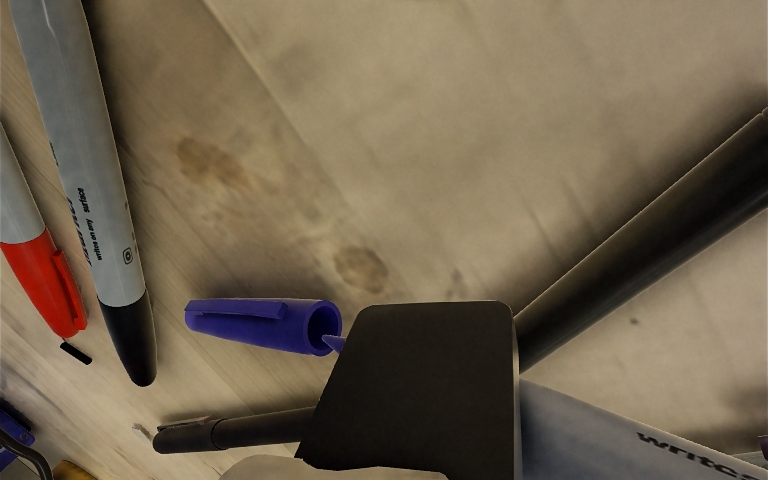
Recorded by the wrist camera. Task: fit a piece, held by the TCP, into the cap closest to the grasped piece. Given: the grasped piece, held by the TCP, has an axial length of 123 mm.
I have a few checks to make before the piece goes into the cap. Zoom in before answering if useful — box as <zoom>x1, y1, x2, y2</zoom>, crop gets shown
<zoom>180, 230, 370, 420</zoom>
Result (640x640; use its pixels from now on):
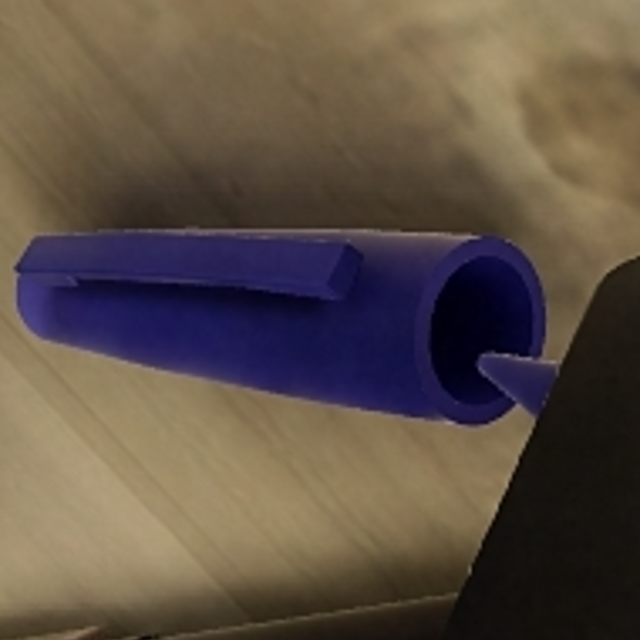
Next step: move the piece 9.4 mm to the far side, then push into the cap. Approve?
No. Swing the piece's rear end 12° toward the top of the picture and 4° to the far side, pivoting on its leading end. Then make that move, and guide it straight in.
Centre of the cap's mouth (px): (483, 330)
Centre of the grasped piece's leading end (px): (483, 361)
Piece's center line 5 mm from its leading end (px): (544, 389)
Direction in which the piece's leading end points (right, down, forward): [-0.73, -0.13, 0.67]
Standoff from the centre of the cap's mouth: 9.3 mm
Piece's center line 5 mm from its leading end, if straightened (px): (552, 369)
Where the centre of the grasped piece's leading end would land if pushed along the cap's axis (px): (366, 347)
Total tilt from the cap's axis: 12°
